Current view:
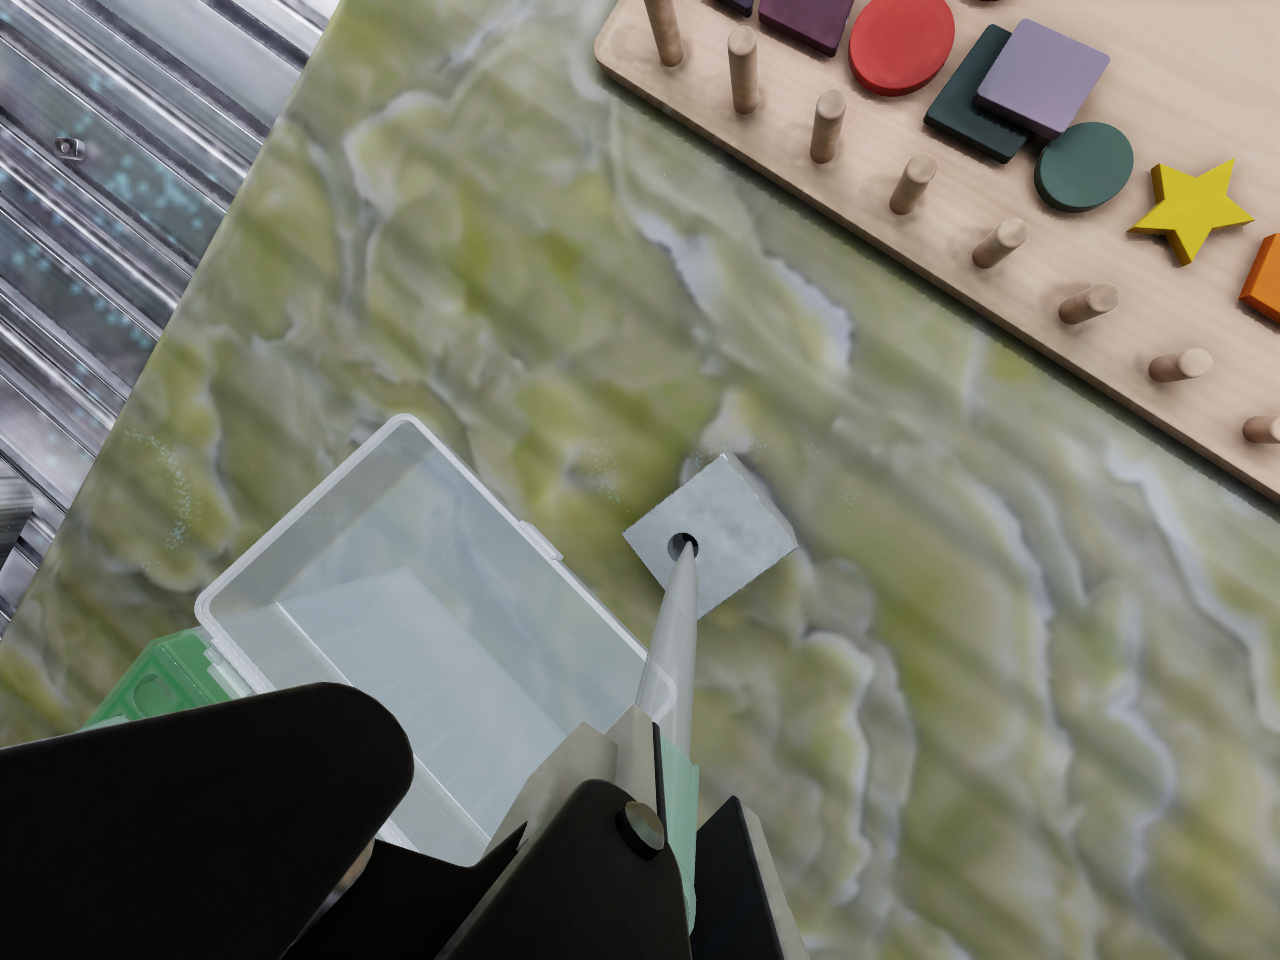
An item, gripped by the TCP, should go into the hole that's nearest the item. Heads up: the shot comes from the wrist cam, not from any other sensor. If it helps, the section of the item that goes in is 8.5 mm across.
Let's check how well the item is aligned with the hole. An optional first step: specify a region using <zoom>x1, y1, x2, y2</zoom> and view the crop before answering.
<zoom>640, 490, 740, 590</zoom>
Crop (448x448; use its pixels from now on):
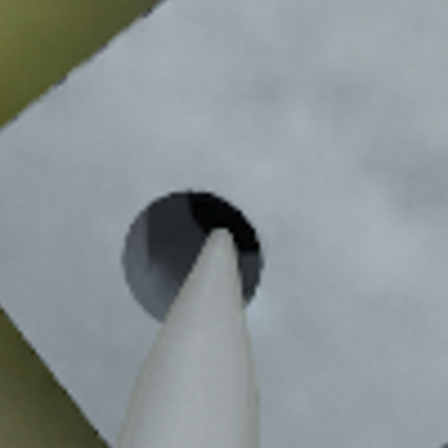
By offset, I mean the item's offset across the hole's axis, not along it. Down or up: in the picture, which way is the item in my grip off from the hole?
up
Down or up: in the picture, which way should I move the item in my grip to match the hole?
down
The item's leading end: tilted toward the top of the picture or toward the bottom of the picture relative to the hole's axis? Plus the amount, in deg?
7° up
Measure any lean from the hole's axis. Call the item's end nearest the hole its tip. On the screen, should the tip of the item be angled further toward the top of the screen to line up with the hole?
No
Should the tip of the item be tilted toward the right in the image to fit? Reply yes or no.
yes
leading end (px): (220, 240)
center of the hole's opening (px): (192, 260)
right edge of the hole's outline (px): (263, 263)
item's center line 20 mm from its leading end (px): (208, 319)
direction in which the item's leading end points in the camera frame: [0.12, -0.19, 0.97]
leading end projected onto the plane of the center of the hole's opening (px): (229, 230)
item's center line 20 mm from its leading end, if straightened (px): (186, 284)
